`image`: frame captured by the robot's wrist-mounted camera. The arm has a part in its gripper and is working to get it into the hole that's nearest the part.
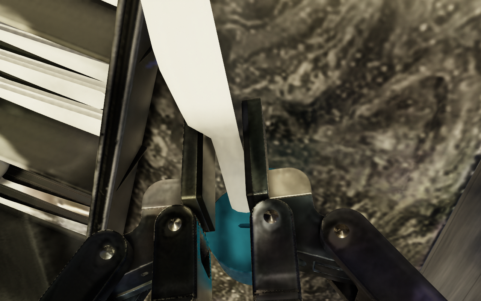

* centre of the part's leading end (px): [246, 211]
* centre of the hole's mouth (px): [251, 225]
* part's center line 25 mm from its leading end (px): [240, 193]
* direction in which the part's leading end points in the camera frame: [0.12, 0.42, 0.90]
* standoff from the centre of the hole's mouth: 19 mm
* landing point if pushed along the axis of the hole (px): [251, 225]

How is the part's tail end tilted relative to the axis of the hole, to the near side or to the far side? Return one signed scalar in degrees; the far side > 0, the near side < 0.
-5

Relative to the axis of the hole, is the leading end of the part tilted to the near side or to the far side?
far side
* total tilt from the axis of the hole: 5°
